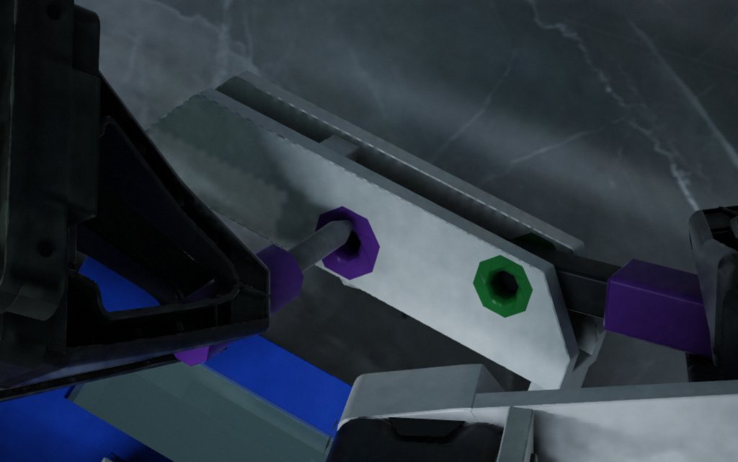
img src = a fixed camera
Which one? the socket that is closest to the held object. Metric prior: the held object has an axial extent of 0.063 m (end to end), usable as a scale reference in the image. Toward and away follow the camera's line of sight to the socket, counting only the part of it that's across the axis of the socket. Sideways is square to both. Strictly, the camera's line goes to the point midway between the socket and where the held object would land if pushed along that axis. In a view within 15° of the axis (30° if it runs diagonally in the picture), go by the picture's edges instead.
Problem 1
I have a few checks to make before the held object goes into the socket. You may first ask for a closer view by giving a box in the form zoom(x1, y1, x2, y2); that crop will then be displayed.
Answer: zoom(280, 150, 410, 280)
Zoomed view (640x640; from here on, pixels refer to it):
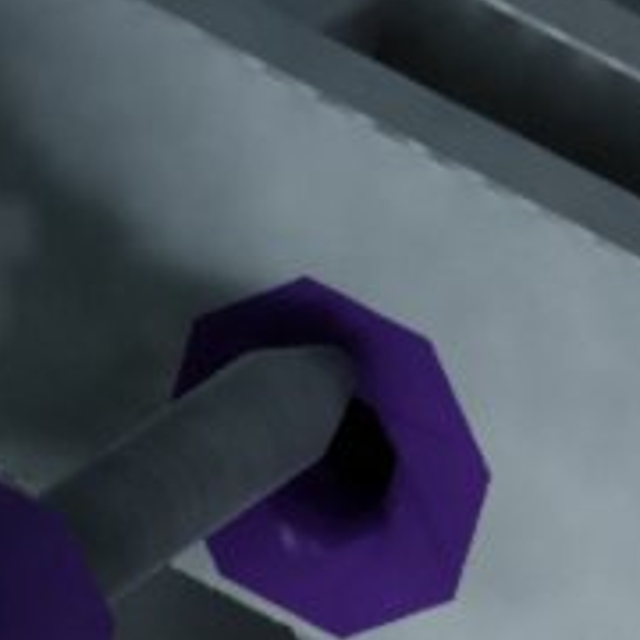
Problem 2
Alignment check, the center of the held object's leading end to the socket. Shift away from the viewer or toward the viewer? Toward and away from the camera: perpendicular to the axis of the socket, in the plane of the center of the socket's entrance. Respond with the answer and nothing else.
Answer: Away
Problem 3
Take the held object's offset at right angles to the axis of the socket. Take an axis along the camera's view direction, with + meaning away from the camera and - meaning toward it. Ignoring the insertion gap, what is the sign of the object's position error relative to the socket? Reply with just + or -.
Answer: -
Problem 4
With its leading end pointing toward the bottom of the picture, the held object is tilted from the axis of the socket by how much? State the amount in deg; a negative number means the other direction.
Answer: -2
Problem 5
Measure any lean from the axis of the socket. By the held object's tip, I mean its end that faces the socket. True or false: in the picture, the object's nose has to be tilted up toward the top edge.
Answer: False
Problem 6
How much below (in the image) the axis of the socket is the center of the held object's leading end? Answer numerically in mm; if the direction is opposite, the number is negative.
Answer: -3
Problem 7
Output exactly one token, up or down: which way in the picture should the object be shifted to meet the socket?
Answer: down
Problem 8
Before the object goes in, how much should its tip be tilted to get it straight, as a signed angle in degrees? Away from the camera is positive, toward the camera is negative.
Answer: +6°
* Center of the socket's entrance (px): (324, 458)
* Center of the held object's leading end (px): (338, 368)
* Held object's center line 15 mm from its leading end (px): (158, 490)
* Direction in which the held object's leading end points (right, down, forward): [0.55, -0.38, 0.75]
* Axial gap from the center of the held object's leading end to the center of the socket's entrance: 1 mm
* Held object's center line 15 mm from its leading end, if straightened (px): (175, 469)
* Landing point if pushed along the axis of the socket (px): (350, 361)
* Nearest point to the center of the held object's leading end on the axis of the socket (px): (312, 466)
